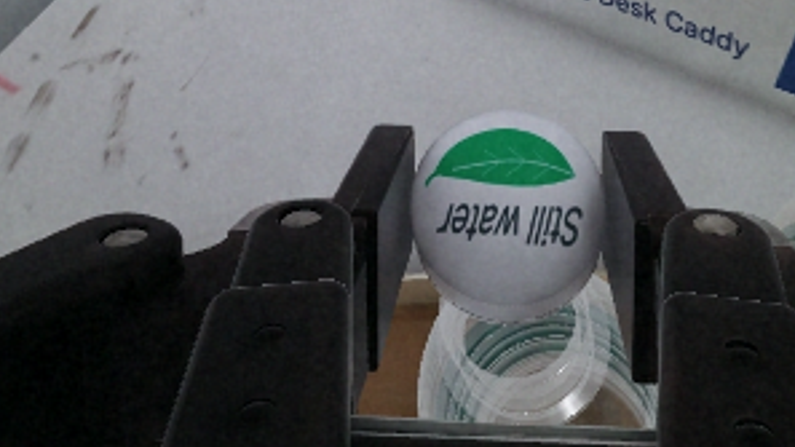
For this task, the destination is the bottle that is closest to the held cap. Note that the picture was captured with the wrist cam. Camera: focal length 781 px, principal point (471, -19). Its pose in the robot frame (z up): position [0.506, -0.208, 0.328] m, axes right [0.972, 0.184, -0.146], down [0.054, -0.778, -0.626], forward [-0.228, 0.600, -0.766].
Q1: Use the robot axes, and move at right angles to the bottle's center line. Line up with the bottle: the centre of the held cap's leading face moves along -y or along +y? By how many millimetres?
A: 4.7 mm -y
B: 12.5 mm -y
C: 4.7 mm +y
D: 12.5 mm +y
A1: B
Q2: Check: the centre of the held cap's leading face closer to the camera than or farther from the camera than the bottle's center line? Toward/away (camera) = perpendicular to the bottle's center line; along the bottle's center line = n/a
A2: Farther
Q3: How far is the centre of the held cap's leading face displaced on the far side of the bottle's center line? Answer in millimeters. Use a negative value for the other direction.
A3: 12.2
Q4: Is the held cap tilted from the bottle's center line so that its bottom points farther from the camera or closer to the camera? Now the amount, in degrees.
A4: Farther, 9°
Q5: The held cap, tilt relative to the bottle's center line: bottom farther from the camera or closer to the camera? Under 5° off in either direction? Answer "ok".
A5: Farther
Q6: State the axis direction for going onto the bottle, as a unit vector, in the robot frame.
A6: [0.00, 0.00, -1.00]
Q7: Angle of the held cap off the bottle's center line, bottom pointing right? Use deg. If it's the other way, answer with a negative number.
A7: -3
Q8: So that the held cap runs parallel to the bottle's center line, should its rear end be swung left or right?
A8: Left
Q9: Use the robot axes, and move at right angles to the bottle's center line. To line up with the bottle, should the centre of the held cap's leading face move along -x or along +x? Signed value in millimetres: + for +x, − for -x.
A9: 2.2
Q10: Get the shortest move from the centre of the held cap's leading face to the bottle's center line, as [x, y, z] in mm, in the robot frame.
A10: [2.2, -12.5, 0.0]
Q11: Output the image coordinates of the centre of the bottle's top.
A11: (512, 307)
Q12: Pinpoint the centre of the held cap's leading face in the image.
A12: (508, 224)
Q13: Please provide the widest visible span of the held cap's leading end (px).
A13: 190 px
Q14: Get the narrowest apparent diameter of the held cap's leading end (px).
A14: 186 px
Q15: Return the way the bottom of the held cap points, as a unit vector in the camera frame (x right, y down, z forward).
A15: [0.05, 0.52, 0.85]
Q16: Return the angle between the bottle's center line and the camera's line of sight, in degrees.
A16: 17°
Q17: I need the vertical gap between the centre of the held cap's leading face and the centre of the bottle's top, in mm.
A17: 4.1 mm
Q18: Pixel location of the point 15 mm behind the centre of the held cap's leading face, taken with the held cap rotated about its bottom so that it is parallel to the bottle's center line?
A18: (498, 188)
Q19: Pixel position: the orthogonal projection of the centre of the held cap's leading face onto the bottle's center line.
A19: (509, 299)
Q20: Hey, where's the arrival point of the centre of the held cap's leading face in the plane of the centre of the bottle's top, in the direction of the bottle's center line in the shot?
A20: (510, 233)
